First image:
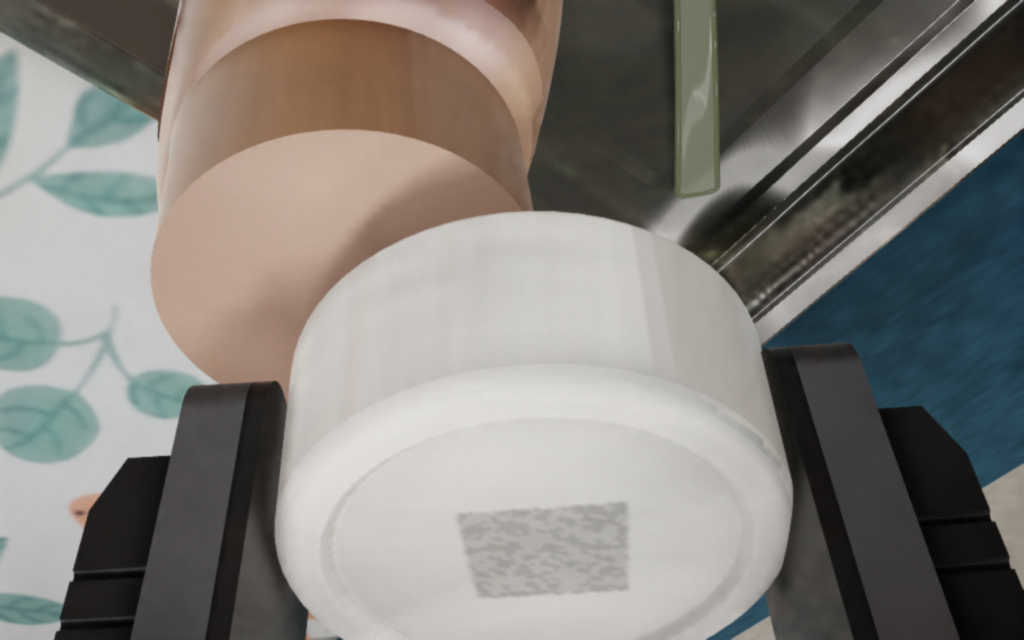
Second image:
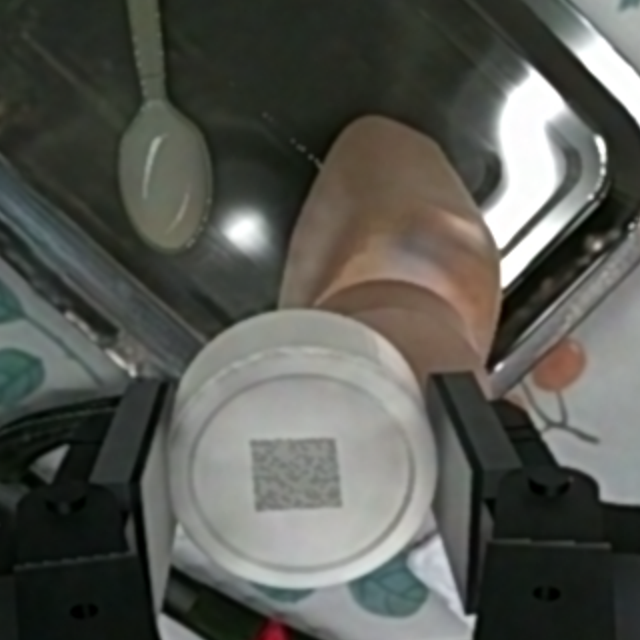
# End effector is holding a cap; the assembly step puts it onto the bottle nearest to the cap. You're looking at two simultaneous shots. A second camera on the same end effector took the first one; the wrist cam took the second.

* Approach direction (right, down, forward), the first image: [-0.10, -0.69, 0.71]
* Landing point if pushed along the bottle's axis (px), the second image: (301, 397)
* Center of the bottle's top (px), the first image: (351, 291)
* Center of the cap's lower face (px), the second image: (298, 428)
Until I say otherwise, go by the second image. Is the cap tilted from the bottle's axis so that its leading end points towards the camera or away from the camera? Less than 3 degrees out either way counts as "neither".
neither
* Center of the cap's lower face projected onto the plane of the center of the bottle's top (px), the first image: (512, 291)
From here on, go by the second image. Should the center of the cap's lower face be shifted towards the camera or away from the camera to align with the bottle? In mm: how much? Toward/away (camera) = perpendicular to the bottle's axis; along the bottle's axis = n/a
Away, 2 mm
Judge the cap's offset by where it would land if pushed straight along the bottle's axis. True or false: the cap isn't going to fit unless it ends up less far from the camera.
False
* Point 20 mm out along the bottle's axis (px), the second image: (394, 458)
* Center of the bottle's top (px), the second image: (388, 407)
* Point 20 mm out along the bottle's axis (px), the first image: (351, 455)
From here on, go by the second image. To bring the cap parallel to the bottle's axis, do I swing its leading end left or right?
Right
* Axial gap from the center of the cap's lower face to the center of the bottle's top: 13 mm
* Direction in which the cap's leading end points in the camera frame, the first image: [-0.04, -0.70, 0.72]
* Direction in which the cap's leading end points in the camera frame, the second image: [-0.03, -0.21, 0.98]
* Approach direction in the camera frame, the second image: [0.03, -0.21, 0.98]
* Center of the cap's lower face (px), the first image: (527, 390)
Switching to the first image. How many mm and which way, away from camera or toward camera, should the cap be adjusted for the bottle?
2 mm toward the camera.
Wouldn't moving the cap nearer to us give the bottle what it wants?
Yes
